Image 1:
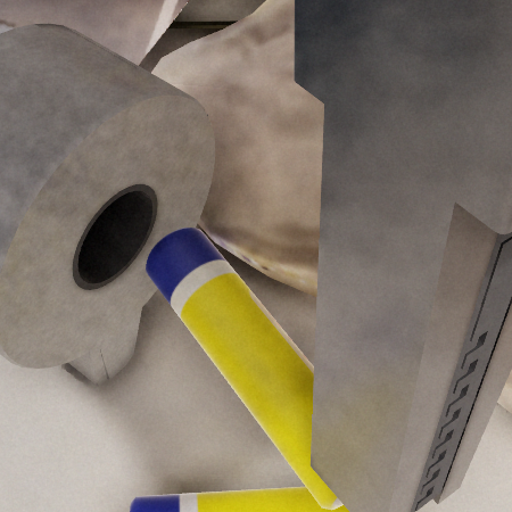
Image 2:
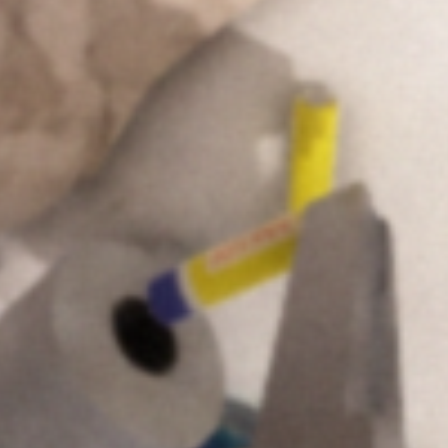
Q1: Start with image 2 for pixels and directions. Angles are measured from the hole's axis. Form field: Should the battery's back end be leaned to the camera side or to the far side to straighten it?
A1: The back end should be leaned 8° to the camera side.
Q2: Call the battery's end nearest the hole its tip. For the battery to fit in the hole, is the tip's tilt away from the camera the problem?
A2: No
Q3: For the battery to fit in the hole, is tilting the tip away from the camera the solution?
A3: Yes
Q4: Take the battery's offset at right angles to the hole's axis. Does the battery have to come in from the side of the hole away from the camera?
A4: No
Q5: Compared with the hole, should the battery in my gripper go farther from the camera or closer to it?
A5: It should go farther from the camera.
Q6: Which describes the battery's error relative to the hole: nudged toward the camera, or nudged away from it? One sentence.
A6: It's nudged toward the camera.
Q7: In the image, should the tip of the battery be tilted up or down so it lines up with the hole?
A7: down
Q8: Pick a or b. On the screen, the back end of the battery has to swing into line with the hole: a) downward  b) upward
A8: b
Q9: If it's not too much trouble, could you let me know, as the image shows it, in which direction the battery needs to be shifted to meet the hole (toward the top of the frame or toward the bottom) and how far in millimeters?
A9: Toward the bottom of the frame, 3.7 mm
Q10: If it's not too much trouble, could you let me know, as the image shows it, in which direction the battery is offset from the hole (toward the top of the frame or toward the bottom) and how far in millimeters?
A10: Toward the top of the frame, 3.7 mm
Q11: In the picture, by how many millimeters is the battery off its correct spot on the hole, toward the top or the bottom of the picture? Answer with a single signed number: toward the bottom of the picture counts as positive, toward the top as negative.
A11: -3.7 mm
